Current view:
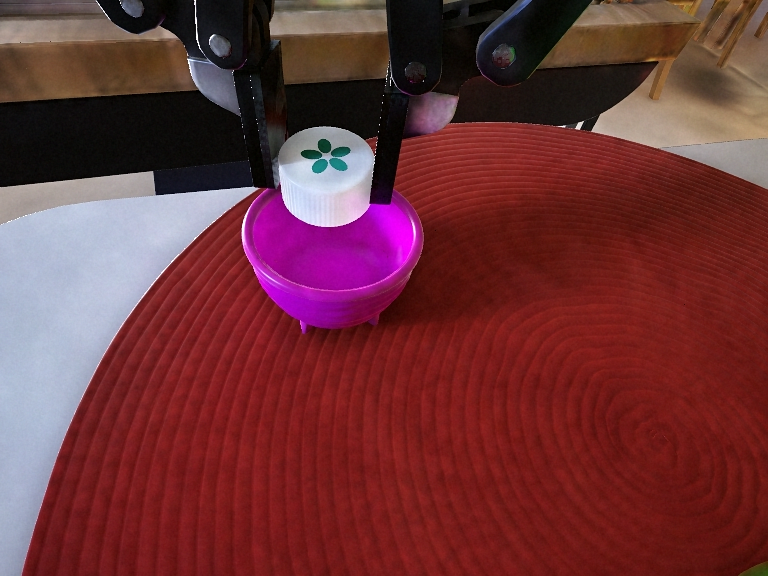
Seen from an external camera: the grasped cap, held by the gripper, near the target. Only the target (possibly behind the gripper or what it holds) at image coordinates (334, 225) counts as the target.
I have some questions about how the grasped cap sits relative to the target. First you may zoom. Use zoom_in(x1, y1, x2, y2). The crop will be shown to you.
zoom_in(150, 100, 450, 400)
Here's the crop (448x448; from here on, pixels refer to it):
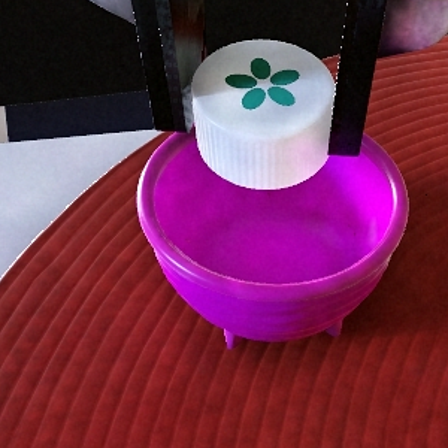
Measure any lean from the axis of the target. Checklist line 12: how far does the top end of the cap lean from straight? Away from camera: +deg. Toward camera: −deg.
-6°
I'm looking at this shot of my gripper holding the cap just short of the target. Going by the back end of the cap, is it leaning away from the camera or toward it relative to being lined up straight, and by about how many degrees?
Toward the camera, 6°
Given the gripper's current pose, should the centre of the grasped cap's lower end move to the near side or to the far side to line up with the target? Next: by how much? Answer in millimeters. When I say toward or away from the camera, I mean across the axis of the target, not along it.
near side, 10 mm
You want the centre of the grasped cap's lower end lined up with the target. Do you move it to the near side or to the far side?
near side
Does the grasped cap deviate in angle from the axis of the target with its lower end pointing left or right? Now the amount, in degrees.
right, 1°
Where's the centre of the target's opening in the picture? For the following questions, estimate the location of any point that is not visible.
(275, 186)
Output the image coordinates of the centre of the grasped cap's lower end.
(265, 140)
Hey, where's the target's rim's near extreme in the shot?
(275, 282)
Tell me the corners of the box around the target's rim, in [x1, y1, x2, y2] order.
[151, 110, 395, 282]
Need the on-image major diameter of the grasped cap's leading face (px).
134 px
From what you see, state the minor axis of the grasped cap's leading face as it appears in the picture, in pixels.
98 px
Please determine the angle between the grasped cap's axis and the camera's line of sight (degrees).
44°
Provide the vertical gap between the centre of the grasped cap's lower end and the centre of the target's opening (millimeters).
5 mm
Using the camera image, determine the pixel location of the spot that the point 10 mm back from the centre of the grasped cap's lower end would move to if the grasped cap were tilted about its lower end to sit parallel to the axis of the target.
(265, 103)
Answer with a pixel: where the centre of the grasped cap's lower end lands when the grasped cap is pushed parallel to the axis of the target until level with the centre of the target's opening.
(265, 157)
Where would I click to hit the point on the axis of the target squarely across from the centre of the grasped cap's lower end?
(275, 170)
